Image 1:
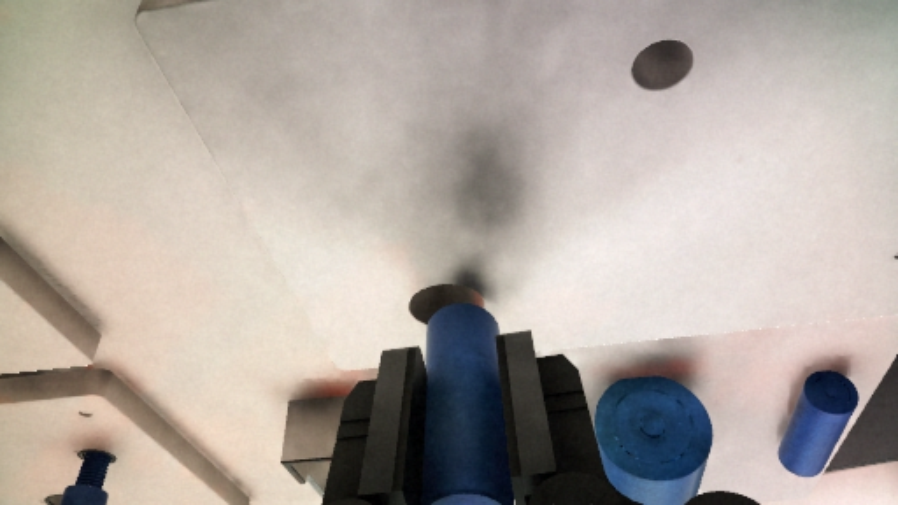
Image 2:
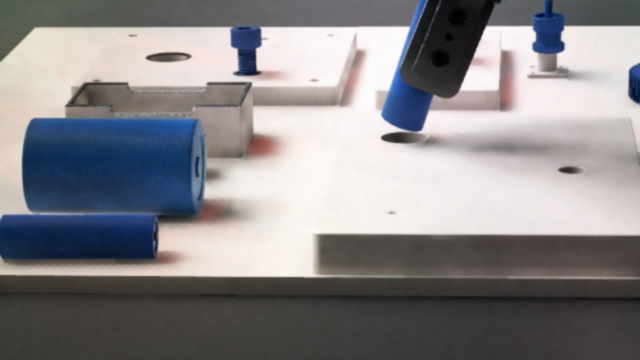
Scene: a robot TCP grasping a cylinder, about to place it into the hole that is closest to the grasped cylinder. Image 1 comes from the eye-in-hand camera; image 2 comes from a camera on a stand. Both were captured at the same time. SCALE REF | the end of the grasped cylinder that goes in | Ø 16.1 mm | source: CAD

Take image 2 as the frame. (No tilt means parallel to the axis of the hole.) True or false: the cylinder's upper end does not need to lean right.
true

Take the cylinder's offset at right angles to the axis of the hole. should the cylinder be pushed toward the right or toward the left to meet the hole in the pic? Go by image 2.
toward the right

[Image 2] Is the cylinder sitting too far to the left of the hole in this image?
Yes

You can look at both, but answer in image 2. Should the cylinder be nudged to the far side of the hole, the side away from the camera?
Yes

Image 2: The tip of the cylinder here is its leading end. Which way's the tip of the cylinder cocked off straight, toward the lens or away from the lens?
Away
